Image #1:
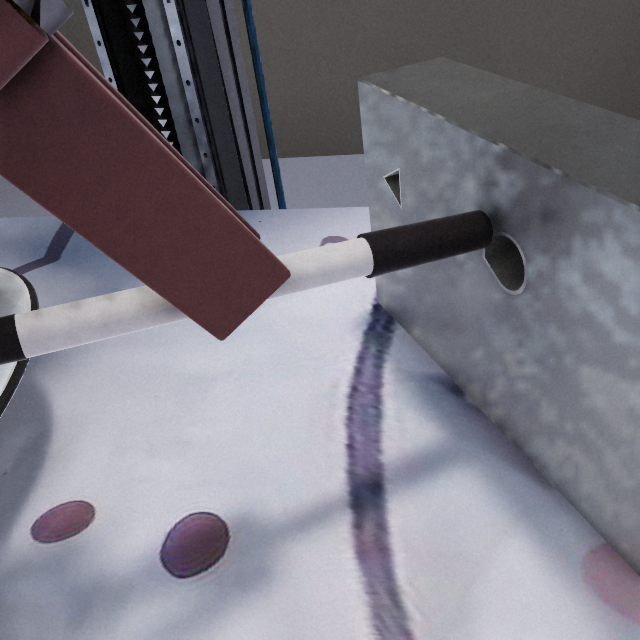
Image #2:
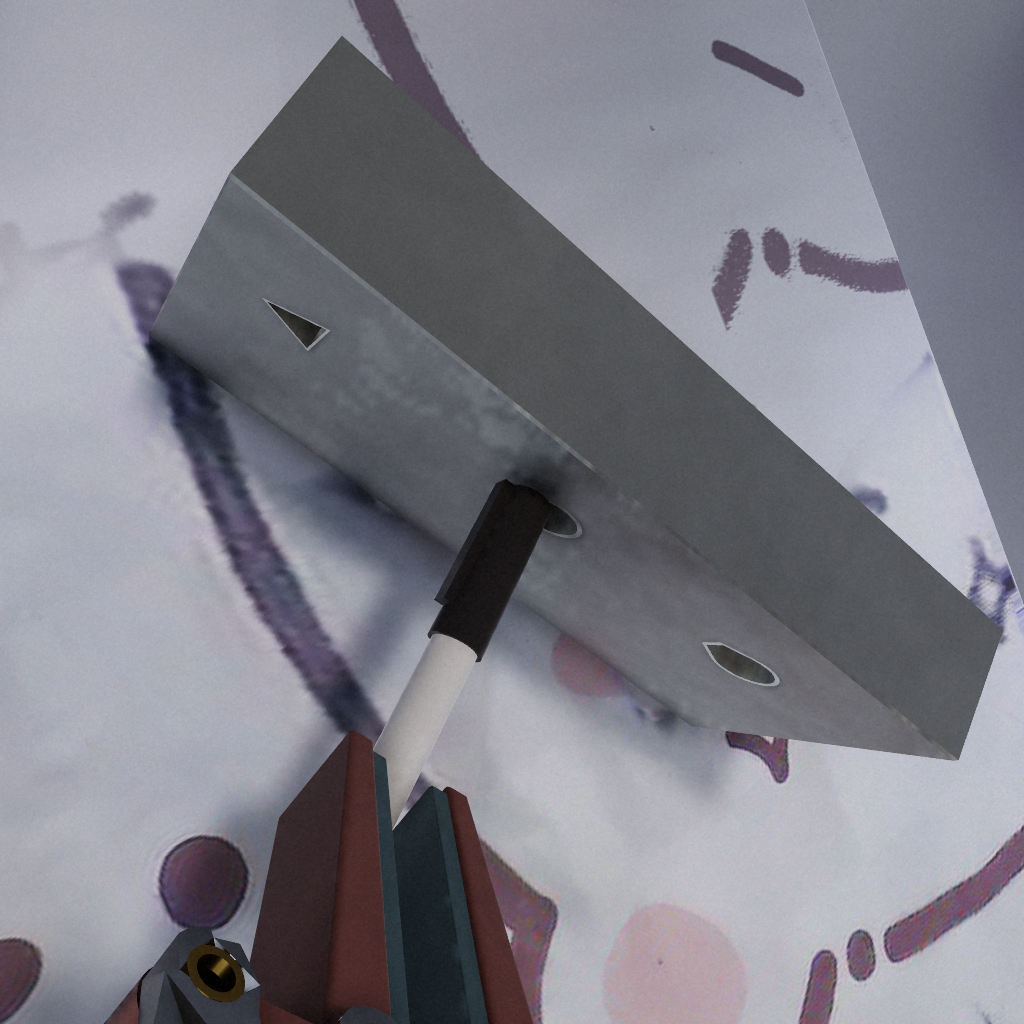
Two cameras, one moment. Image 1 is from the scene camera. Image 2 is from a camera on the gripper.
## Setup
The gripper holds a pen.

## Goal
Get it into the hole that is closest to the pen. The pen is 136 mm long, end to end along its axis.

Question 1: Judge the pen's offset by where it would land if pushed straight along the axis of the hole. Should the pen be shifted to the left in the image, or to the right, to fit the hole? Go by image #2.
It should be shifted to the right.
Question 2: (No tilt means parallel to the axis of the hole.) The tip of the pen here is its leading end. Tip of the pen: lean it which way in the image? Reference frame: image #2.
Right
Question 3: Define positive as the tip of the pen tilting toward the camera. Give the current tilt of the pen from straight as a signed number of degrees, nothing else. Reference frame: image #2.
-5
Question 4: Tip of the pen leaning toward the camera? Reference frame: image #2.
No
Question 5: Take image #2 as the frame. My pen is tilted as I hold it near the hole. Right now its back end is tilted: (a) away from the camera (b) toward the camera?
b
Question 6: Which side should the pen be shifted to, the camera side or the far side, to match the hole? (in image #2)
The far side, 9 mm.
